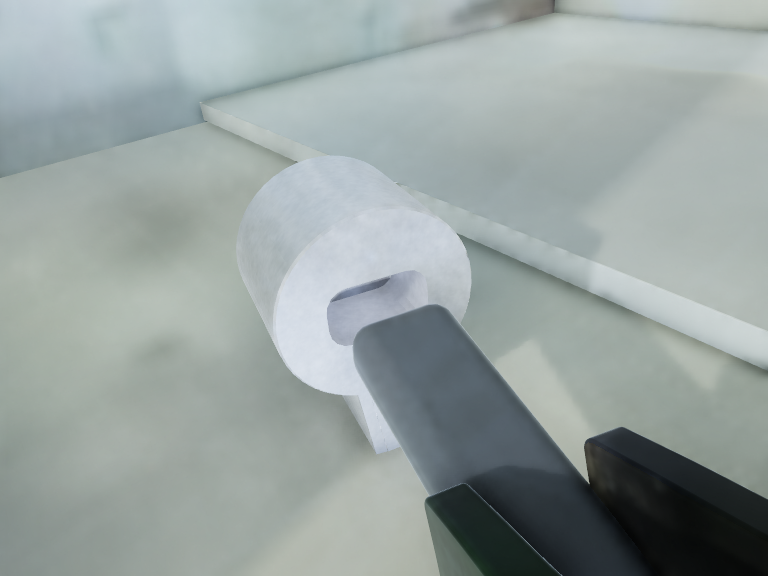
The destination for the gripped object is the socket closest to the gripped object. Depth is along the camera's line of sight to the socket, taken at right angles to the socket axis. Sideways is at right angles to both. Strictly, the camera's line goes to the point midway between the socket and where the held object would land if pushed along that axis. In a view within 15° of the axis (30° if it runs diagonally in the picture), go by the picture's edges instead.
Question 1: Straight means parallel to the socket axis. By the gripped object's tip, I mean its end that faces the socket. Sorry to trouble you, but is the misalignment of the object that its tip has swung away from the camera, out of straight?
No
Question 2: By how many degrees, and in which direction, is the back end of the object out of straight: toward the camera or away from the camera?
9°, away from the camera
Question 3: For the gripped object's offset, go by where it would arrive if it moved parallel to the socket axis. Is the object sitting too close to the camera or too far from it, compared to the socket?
Too close
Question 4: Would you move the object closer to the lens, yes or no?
No
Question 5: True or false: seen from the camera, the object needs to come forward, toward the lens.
False
